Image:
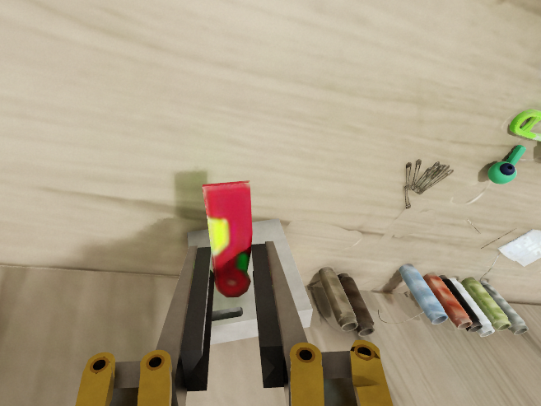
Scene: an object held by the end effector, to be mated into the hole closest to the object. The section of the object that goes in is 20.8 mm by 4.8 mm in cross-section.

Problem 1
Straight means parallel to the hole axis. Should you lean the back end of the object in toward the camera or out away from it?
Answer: toward

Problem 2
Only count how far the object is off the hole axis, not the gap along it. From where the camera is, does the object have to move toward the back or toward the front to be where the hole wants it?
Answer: back

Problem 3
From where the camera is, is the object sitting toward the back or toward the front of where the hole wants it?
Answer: front

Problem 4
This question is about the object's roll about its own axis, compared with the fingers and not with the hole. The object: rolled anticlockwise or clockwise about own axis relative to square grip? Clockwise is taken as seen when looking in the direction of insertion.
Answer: anticlockwise

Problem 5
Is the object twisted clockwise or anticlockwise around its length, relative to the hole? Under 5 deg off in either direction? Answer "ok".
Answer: ok
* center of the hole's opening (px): (225, 314)
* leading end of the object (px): (233, 296)
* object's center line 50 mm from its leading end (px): (228, 221)
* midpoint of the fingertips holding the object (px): (232, 262)
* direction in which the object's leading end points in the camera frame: [0.07, 0.91, 0.41]
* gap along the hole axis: 24.2 mm
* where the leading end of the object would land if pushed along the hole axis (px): (235, 317)
